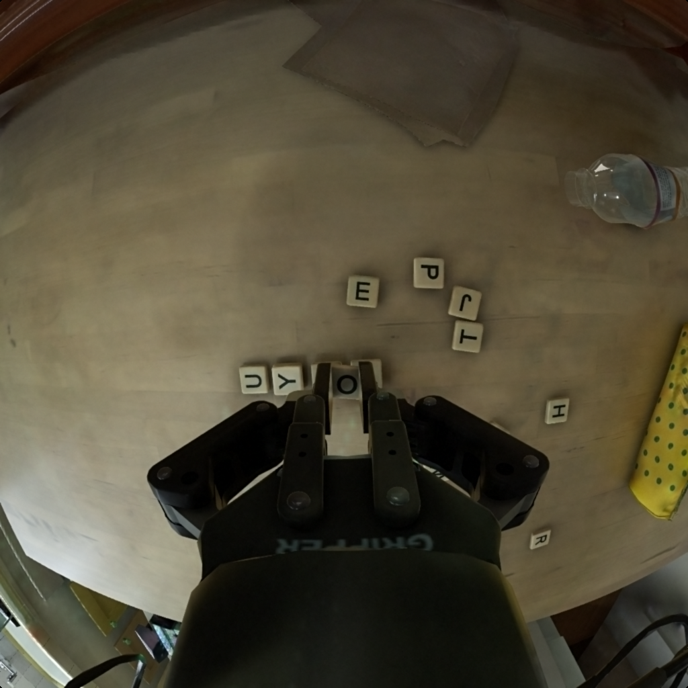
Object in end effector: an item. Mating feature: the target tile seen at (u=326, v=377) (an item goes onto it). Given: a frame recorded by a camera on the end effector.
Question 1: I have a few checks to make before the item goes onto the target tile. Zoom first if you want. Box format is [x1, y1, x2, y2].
[290, 300, 420, 430]
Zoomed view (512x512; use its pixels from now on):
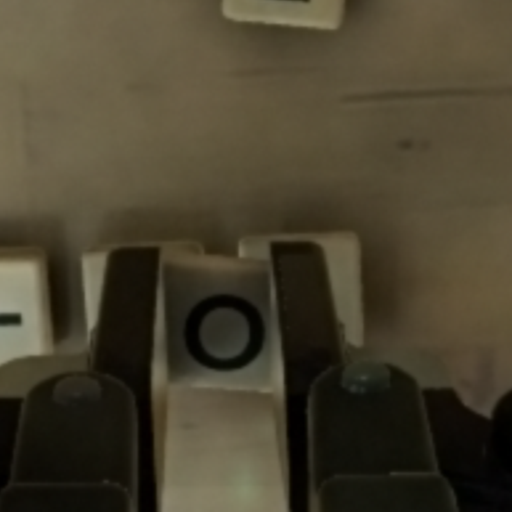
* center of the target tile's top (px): (144, 306)
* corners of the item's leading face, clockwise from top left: (159, 249), (298, 260), (284, 380), (151, 369)
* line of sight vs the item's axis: 28.0°

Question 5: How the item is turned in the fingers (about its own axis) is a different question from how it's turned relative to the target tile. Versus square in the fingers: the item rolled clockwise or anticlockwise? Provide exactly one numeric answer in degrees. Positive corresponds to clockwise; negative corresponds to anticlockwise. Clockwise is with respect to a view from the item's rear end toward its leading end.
5.6

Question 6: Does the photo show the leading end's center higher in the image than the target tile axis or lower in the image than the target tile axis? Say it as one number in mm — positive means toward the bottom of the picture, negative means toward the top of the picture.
-4.5

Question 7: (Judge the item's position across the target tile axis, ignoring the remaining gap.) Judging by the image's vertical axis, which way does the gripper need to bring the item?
Down
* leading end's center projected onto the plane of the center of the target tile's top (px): (229, 279)

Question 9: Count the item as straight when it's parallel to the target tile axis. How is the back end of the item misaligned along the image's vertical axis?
Tilted down

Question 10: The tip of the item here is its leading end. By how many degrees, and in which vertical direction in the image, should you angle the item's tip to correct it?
13.5° down
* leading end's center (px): (223, 316)
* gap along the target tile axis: 23.2 mm

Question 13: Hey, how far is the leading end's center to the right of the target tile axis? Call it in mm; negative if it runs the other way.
13.4

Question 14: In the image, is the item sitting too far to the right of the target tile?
Yes
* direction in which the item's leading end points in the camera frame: [0.03, -0.37, 0.93]
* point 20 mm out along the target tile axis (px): (130, 340)

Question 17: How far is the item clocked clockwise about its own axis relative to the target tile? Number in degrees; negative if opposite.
8.3

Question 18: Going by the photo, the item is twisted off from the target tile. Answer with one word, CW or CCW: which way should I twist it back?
CCW
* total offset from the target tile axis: 14.2 mm
